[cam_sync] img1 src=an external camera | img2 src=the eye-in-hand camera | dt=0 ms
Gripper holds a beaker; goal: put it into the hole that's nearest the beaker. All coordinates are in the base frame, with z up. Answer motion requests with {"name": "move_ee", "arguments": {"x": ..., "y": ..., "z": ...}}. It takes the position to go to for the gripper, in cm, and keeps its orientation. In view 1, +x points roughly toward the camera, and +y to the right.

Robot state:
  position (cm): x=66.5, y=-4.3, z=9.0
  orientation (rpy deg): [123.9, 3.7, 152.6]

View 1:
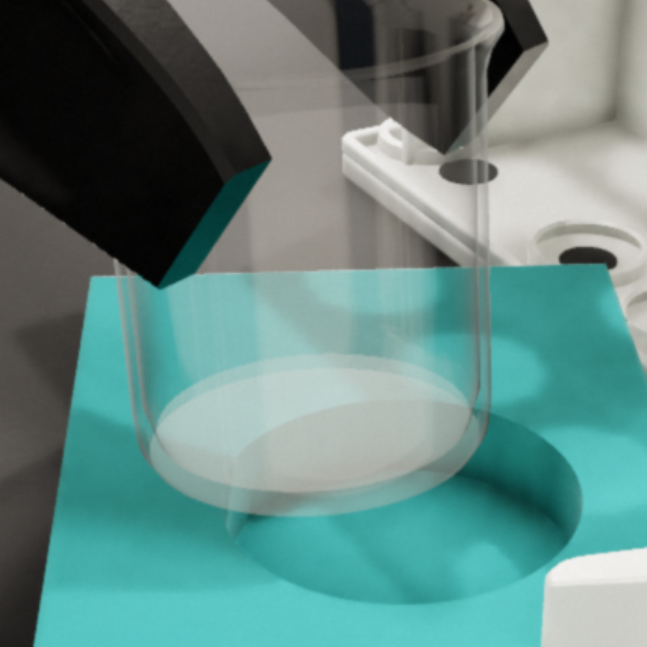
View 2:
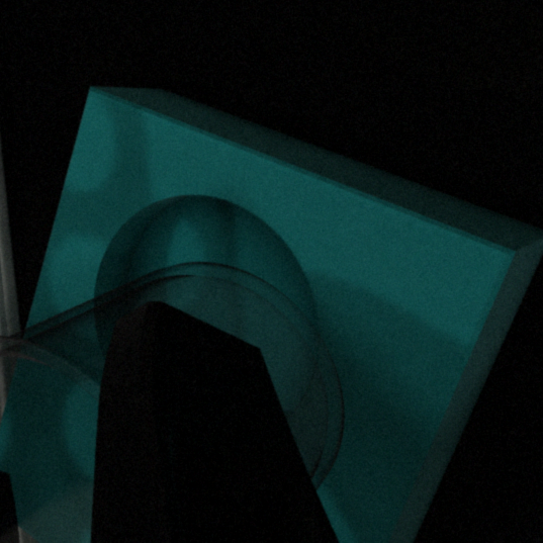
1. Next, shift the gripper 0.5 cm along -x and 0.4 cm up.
{"name": "move_ee", "arguments": {"x": 66.0, "y": -4.3, "z": 9.4}}
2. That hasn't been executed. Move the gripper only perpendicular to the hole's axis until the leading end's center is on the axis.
{"name": "move_ee", "arguments": {"x": 66.9, "y": -3.1, "z": 9.0}}
